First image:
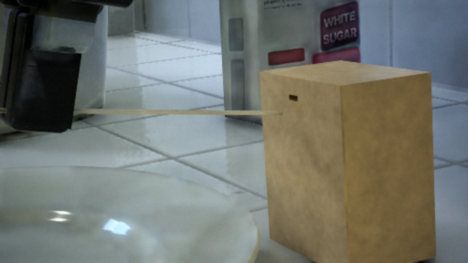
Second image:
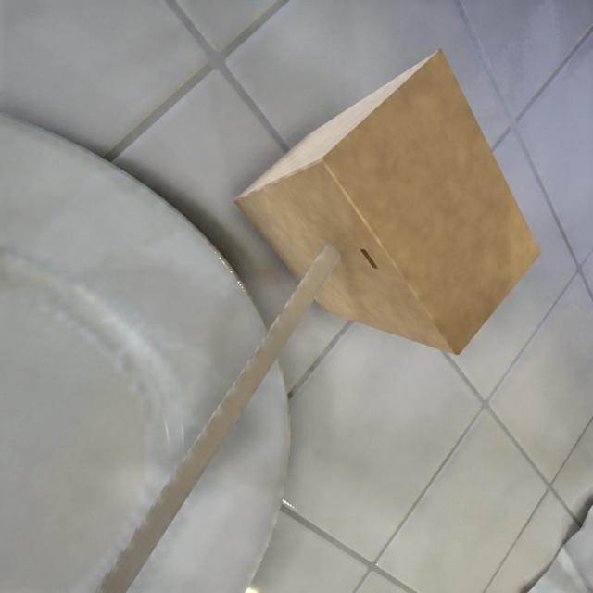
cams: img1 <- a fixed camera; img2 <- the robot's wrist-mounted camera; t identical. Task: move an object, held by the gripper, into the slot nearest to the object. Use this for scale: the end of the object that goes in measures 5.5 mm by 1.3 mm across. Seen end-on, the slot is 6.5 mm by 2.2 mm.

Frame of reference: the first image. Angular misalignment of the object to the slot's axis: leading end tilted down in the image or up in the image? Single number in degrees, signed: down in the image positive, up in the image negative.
8

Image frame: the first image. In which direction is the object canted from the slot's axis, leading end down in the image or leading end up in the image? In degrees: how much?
Down, 8 deg

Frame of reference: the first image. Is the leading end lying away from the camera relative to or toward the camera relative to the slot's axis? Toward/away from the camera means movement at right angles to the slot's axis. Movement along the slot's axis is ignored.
Away

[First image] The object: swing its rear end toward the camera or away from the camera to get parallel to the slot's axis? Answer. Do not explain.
Away
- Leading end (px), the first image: (279, 113)
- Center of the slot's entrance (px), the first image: (293, 98)
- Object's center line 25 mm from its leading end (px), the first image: (226, 112)
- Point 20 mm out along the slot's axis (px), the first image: (247, 104)
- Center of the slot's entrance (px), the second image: (369, 259)
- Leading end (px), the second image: (334, 249)
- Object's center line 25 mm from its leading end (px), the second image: (281, 330)
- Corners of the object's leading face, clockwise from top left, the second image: (326, 242), (328, 242), (342, 255), (339, 256)
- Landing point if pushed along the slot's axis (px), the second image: (342, 241)
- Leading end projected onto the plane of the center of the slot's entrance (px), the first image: (286, 112)
